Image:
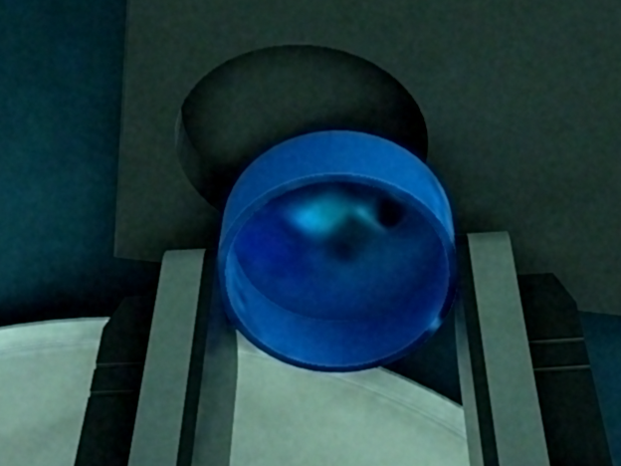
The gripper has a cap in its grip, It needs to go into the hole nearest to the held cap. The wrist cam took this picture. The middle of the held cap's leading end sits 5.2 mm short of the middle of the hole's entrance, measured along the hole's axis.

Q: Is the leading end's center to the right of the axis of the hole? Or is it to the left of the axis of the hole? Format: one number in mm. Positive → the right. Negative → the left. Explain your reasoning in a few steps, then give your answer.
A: Leading end at [337, 229], hole at [301, 146]
Gap along the axis ≈ 5.2 mm
Pushed straight in, it lands at [338, 202]
Its miss has a component of 39.6 px to the right
Scale that way ≈ 7.58 px/mm
Offset = 39.6 / 7.58 = 5.2 mm
=> 5.2

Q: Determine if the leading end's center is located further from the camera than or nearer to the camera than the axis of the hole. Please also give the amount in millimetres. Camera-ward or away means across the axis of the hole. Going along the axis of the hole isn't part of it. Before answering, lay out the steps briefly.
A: Leading end at [337, 229], hole at [301, 146]
Gap along the axis ≈ 5.2 mm
Pushed straight in, it lands at [338, 202]
Its miss has a component of 54.1 px further from the camera
Scale that way ≈ 5.6 px/mm
Offset = 54.1 / 5.6 = 9.7 mm
=> Further, 9.7 mm

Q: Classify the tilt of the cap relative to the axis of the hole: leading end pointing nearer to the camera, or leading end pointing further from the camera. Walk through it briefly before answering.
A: If it were straight, the cap would be seen about 45° from end-on
It's seen about 33° from end-on
Its rear end leans 45 - 33 = 12° nearer to the camera, so its leading end points further from the camera
=> Further

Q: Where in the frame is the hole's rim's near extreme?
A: [305, 44]

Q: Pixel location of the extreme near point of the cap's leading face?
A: [343, 129]

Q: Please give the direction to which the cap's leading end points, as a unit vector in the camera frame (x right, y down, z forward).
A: [-0.01, -0.44, 0.90]

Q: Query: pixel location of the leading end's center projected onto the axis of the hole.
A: [299, 173]

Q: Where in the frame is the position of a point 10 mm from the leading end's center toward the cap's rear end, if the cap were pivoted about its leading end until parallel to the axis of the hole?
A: [335, 286]
